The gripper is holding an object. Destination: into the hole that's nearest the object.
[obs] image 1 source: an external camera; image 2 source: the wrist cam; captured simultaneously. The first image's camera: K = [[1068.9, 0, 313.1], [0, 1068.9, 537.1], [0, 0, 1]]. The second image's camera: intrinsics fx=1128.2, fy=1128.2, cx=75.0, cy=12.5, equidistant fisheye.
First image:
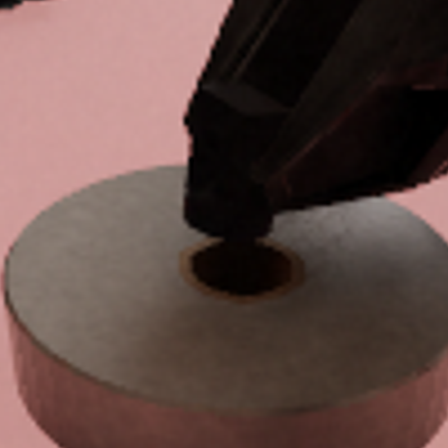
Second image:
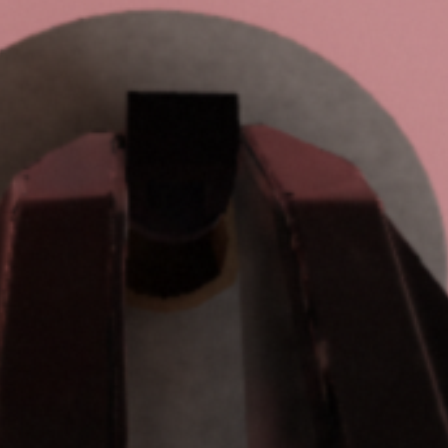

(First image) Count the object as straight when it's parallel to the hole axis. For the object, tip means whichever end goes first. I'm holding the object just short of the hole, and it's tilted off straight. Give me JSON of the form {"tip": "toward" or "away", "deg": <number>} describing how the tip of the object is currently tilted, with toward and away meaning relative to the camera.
{"tip": "toward", "deg": 5.5}

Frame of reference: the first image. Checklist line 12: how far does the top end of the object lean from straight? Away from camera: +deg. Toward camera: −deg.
5.5°

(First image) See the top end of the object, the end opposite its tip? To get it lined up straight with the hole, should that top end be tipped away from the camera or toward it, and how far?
Toward the camera, 5.5 degrees.

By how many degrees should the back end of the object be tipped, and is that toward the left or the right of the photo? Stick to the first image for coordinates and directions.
6.5°, toward the left.

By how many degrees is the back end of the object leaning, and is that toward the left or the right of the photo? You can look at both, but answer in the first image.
6.5°, toward the right.

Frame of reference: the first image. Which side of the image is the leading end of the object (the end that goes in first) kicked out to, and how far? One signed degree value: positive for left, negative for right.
6.5°

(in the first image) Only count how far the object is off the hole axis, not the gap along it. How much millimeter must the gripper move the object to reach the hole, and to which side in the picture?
2 mm to the right

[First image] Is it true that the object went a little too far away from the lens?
No

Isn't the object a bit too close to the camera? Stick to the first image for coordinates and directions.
Yes

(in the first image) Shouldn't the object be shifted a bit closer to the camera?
No
